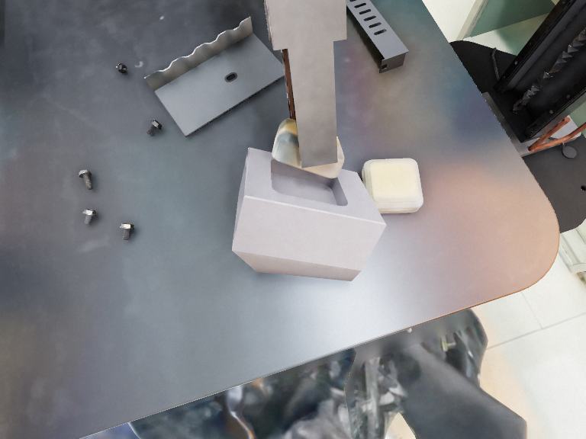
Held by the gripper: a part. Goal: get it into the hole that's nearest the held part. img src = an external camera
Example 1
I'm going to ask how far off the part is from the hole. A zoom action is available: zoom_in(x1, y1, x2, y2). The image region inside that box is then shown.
zoom_in(230, 100, 380, 250)
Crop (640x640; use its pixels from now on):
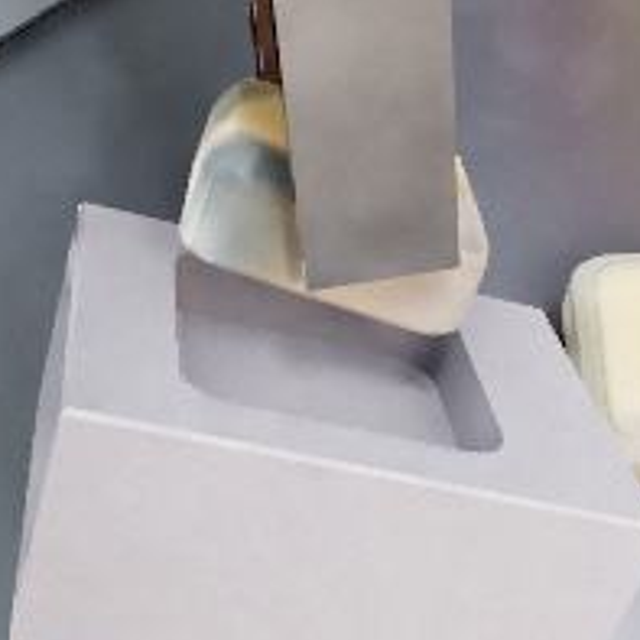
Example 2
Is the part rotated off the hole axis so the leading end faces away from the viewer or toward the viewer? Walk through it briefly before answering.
If it were straight, the part would be seen about 69° from end-on
It's seen about 71° from end-on
Its back end leans 71 - 69 = 2° away from the viewer, so its leading end points toward the viewer
Answer: toward
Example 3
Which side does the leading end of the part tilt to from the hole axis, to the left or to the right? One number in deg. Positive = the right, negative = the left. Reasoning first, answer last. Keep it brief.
Leading end at (316,247)
10 mm back along its center line: (346,170)
If it were straight, that would be at (341,169)
The difference has a component of 4.7 px to the right
At about 8.58 px/mm, that's 4.7 / 8.58 = 0.5 mm
Its back end leans asin(0.5 / 10) = 3° that way, so its leading end points to the left
Answer: -3
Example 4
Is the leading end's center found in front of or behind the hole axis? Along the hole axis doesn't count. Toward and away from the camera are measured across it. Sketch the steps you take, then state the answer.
Leading end at (316,247), hole at (331,345)
Gap along the axis ≈ 3.0 mm
Pushed straight in, it lands at (309,269)
Its miss has a component of 64.8 px away from the viewer
Scale that way ≈ 3.42 px/mm
Offset = 64.8 / 3.42 = 18.9 mm
Answer: behind
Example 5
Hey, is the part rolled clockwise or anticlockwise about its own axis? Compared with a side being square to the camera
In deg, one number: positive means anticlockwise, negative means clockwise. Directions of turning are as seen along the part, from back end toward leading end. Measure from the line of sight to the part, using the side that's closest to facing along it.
9
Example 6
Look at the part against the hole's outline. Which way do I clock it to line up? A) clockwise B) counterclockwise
B
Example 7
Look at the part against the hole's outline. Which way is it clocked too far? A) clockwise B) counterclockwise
A
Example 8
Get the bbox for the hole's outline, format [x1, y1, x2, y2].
[171, 245, 515, 461]
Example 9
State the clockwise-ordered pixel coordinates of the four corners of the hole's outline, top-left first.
(171,245), (449,309), (515,461), (179,392)
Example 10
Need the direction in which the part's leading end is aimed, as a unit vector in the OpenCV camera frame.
[-0.33, 0.80, 0.50]
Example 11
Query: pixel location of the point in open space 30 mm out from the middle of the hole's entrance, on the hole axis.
(423,78)
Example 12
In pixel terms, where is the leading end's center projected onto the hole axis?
(339,322)
